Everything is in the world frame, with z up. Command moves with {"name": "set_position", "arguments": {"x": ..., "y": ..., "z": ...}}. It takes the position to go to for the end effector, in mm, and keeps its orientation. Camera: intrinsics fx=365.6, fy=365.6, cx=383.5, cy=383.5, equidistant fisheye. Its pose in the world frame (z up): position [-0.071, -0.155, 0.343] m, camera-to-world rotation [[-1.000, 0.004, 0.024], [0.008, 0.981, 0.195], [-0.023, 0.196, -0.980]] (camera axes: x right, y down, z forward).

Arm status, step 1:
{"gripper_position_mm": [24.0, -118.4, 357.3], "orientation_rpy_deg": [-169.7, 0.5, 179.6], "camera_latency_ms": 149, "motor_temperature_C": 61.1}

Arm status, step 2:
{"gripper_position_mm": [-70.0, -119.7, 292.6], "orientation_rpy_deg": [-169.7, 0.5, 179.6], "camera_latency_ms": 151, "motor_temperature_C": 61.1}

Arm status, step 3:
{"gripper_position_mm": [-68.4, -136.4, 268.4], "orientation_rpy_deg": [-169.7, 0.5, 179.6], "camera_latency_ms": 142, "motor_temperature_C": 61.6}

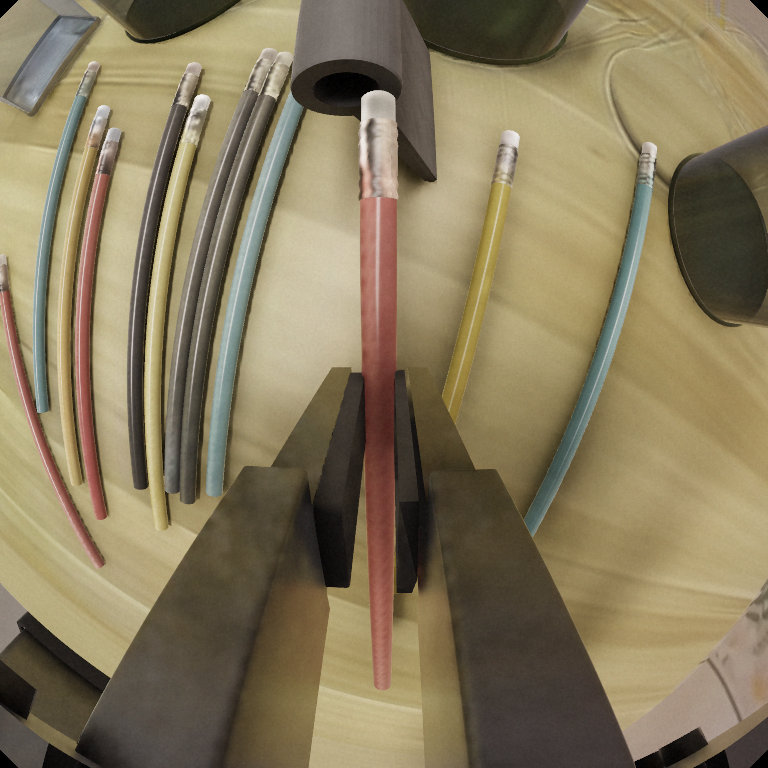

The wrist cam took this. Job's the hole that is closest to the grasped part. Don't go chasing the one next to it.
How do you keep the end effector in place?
{"name": "set_position", "arguments": {"x": -68.4, "y": -136.4, "z": 268.4}}
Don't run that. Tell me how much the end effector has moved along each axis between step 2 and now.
[1.6, -16.7, -24.2]
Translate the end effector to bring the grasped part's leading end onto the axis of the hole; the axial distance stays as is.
{"name": "set_position", "arguments": {"x": -62.2, "y": -136.4, "z": 269.1}}
